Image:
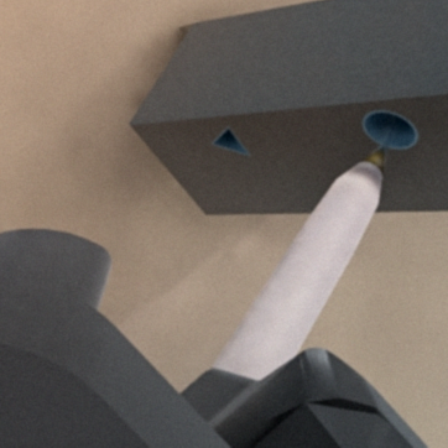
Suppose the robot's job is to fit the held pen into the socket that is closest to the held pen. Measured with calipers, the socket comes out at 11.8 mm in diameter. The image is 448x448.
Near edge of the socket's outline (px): x=395, y=114

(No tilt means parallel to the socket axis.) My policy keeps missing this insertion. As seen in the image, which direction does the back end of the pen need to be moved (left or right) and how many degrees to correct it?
Right, 7 degrees

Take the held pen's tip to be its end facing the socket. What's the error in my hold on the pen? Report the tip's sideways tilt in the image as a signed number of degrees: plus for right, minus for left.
7°
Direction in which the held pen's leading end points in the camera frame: [0.42, -0.50, 0.76]

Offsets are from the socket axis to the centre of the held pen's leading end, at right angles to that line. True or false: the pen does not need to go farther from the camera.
False

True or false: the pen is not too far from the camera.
True

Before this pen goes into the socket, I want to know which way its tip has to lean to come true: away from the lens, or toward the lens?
Toward the lens

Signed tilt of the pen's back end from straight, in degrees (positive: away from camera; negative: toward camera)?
-11°
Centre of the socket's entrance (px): x=389, y=130
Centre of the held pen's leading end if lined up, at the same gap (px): x=379, y=155
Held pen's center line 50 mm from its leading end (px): x=282, y=314
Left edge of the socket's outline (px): x=365, y=120
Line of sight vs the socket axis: 53°
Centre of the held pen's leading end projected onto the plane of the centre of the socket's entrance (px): x=395, y=119

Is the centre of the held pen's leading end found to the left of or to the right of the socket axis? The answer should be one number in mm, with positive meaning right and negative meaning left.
0.3

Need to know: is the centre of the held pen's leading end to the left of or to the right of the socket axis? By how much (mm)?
Right, 0.3 mm
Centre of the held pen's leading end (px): x=385, y=145
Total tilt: 13°
